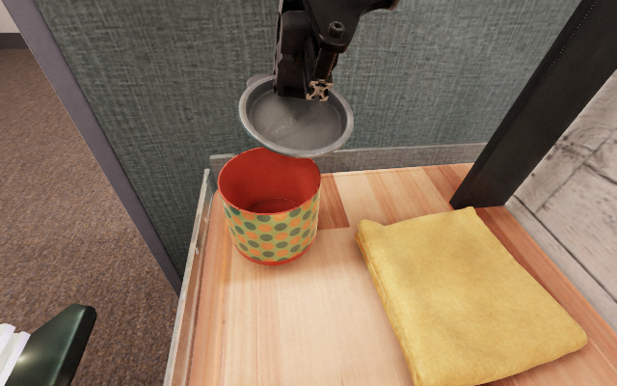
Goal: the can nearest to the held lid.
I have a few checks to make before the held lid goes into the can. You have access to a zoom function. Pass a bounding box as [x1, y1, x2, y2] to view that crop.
[110, 0, 390, 280]
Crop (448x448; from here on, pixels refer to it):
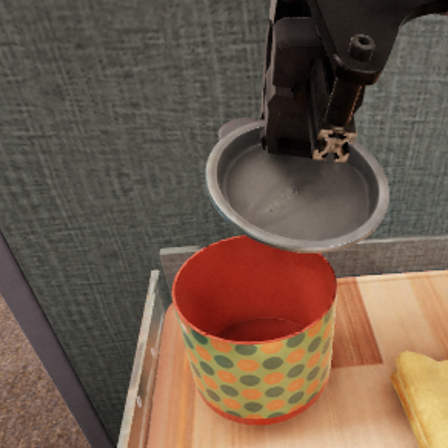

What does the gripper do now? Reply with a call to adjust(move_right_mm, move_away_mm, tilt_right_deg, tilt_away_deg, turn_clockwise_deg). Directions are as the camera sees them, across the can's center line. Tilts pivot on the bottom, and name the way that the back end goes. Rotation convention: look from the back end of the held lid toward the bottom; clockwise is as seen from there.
adjust(-17.3, -16.0, -7, 14, 0)

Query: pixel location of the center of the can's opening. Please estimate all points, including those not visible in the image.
[255, 281]

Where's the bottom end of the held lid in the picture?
[297, 191]

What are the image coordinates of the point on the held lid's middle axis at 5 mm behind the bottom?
[299, 180]

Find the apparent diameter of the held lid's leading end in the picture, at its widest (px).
152

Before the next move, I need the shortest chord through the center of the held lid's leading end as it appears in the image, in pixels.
106

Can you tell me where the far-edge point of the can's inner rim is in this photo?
[256, 235]

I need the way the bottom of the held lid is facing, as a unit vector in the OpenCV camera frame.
[-0.17, 0.52, 0.84]

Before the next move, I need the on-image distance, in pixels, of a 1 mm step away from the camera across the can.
1.7

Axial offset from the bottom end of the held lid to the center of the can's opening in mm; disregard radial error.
29.7 mm

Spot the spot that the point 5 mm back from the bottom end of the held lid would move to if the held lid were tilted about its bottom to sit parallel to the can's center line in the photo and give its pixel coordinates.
[297, 178]

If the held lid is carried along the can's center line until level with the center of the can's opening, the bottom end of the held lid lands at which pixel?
[297, 254]
